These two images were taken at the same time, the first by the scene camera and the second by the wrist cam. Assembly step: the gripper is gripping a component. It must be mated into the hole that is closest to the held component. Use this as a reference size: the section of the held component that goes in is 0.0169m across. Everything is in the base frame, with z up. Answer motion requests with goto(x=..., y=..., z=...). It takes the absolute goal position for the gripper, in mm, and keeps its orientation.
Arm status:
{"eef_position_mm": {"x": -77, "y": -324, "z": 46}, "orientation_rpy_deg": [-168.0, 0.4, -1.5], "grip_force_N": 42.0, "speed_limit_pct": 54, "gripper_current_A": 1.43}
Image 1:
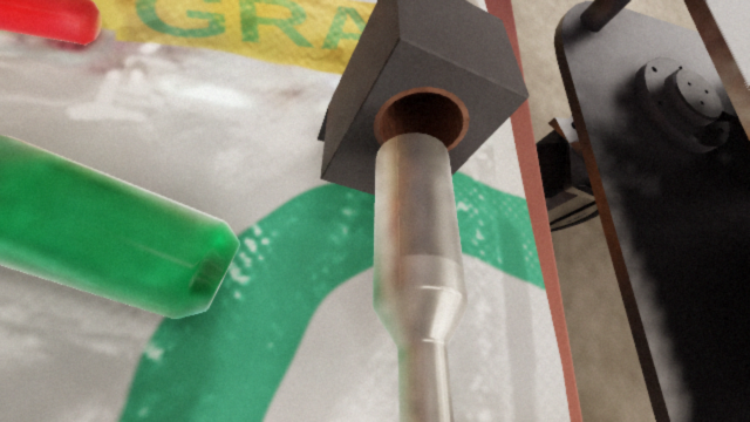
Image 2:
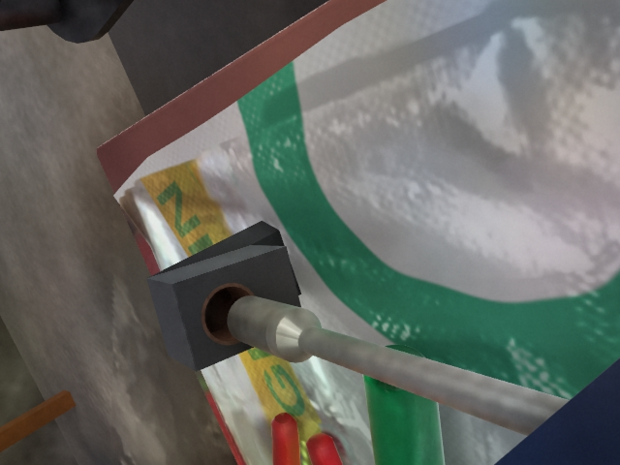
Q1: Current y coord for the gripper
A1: -324
